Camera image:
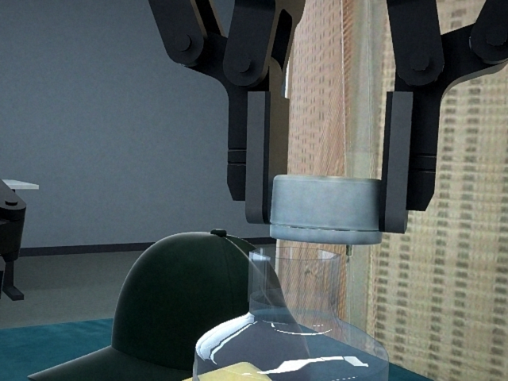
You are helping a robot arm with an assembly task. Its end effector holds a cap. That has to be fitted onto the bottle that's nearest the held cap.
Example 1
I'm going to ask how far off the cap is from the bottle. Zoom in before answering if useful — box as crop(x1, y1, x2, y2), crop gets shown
crop(190, 110, 450, 370)
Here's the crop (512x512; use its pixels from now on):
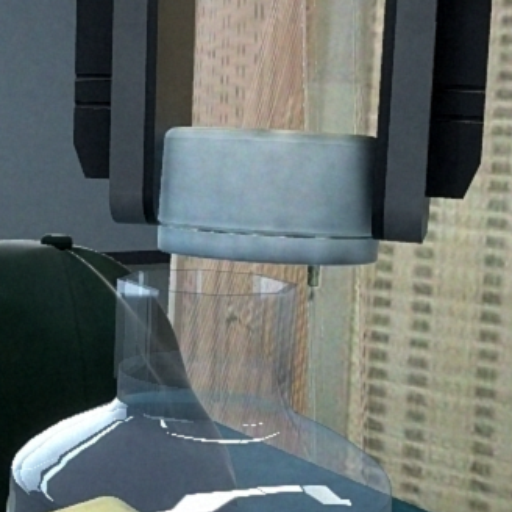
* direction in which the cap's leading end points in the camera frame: [-0.05, 1.00, 0.00]
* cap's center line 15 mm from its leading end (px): (271, 151)
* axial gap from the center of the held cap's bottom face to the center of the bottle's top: 4 mm
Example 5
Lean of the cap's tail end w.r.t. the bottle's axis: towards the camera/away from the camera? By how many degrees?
away, 3°
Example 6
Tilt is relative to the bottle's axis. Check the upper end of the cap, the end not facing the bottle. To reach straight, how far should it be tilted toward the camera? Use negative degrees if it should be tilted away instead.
3°
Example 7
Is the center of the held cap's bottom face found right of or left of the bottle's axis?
right
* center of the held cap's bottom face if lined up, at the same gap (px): (210, 252)
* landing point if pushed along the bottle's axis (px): (265, 284)
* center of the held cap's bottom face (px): (266, 255)
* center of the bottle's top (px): (208, 281)
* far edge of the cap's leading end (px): (264, 247)
